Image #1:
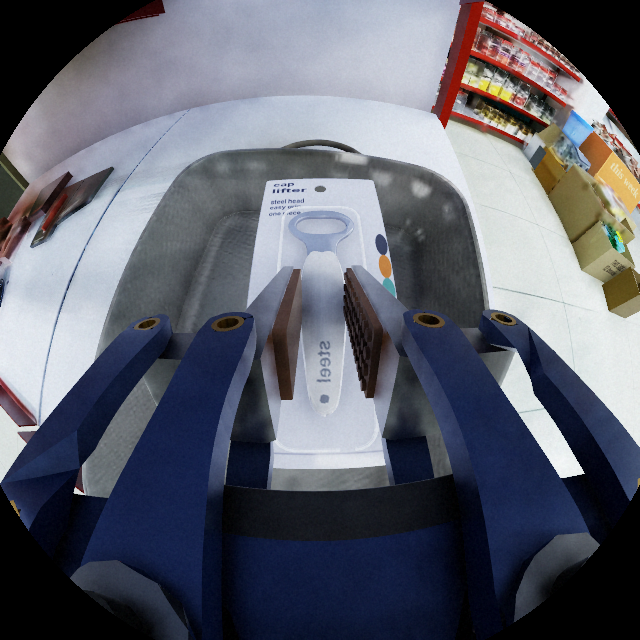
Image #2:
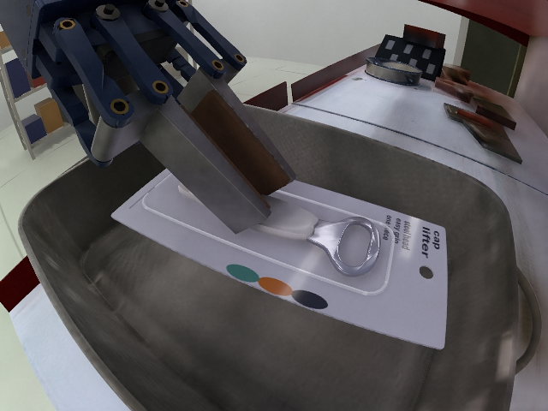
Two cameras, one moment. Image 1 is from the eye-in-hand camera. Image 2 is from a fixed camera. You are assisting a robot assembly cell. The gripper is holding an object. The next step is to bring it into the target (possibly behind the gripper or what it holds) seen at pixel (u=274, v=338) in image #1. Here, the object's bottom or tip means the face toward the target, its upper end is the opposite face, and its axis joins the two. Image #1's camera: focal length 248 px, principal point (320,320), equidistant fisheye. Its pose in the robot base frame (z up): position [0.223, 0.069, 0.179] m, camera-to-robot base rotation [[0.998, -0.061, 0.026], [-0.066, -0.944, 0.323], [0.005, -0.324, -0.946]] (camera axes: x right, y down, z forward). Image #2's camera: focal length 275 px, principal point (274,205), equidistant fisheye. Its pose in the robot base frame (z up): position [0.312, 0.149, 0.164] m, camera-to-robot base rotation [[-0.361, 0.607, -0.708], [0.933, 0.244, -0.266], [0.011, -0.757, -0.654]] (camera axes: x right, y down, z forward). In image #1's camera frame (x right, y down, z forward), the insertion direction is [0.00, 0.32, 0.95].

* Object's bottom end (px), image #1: (322,285)
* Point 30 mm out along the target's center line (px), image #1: (260,316)
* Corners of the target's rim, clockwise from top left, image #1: (194,155), (456,178), (438,601), (88,519)
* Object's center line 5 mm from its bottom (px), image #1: (322,280)
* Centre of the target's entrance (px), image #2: (260,198)
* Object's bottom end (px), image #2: (281,225)
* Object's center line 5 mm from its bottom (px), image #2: (282,217)
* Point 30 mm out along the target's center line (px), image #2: (259,152)
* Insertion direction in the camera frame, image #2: [-0.01, 0.76, 0.65]
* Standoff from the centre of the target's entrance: 9.3 mm
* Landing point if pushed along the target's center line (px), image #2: (280,239)
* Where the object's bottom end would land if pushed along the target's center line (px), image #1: (322,294)
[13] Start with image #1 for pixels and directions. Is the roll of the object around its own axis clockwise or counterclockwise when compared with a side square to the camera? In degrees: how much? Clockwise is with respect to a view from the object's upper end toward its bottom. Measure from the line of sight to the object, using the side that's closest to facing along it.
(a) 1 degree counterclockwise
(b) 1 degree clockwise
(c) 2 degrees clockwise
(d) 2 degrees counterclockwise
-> d
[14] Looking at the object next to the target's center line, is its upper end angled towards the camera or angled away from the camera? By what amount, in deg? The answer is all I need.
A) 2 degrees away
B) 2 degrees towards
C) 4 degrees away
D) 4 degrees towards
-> A
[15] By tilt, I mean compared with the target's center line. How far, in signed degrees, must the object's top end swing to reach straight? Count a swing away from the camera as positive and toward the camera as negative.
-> -2°
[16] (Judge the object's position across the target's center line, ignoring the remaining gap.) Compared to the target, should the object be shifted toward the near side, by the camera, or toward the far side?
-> Toward the near side, 16.8 mm.
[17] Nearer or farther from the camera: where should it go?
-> nearer
